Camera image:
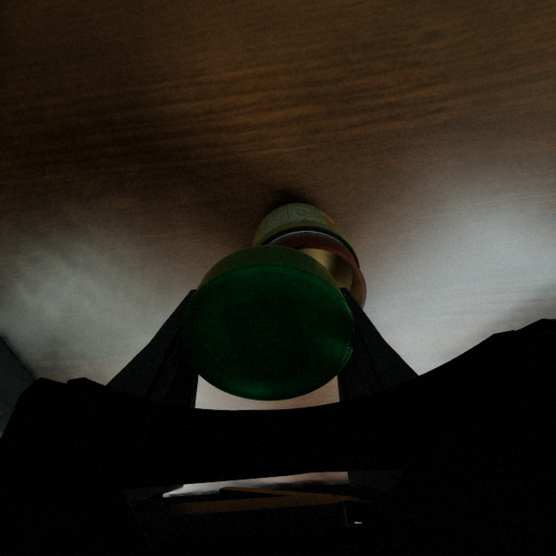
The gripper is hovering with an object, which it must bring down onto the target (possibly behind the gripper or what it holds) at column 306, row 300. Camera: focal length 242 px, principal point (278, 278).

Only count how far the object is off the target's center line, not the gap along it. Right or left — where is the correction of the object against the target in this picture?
Right
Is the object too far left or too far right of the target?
left
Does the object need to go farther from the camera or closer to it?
Farther from the camera, by 1.9 mm.
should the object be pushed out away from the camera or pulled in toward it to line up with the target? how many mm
pushed out away from the camera, 1.9 mm
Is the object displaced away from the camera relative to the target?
No
